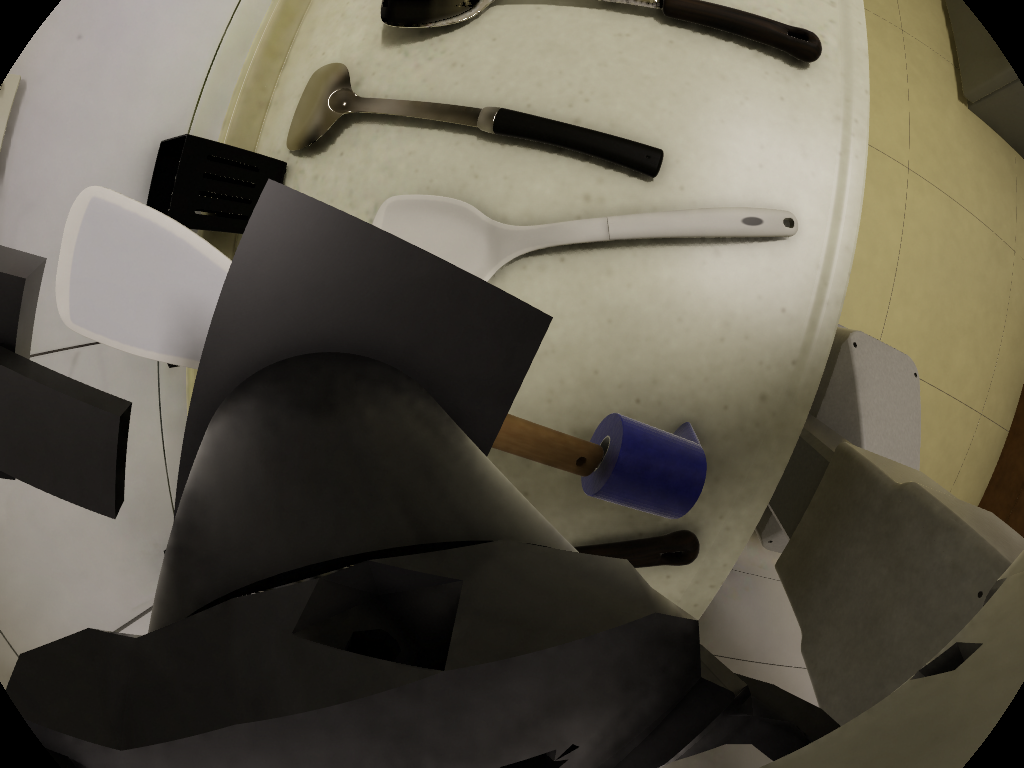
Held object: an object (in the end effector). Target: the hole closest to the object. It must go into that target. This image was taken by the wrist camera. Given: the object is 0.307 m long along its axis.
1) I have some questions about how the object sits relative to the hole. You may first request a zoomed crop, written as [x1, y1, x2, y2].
[460, 380, 630, 550]
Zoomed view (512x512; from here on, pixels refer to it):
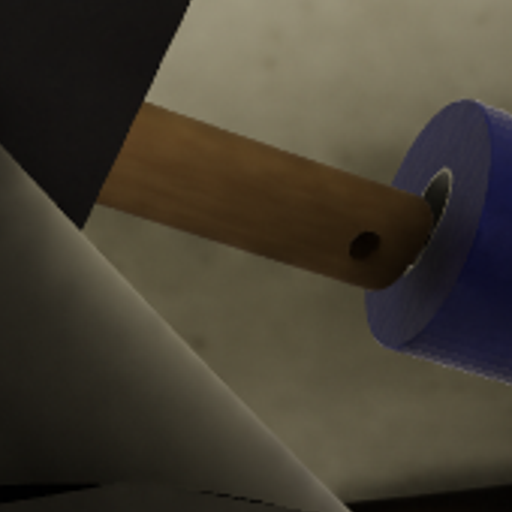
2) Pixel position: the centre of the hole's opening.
(423, 222)
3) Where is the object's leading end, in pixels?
(410, 248)
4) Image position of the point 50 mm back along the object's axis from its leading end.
(198, 179)
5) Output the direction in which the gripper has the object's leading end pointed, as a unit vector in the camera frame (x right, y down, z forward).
[0.83, 0.34, 0.44]
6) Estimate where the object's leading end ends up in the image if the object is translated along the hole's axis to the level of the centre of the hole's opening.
(425, 253)
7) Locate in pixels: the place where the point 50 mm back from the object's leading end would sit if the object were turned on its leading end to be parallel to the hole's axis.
(167, 166)
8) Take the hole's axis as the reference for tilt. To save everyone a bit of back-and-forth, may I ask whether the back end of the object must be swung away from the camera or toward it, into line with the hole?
Away
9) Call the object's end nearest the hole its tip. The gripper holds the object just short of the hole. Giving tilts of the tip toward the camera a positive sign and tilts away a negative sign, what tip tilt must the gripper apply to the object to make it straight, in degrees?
+19.4°
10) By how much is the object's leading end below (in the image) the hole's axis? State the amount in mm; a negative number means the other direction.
5.7
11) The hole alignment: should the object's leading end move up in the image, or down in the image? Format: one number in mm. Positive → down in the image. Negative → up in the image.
-5.7
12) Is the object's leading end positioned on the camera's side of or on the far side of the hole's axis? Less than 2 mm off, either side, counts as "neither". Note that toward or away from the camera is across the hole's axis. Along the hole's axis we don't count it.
Camera's side
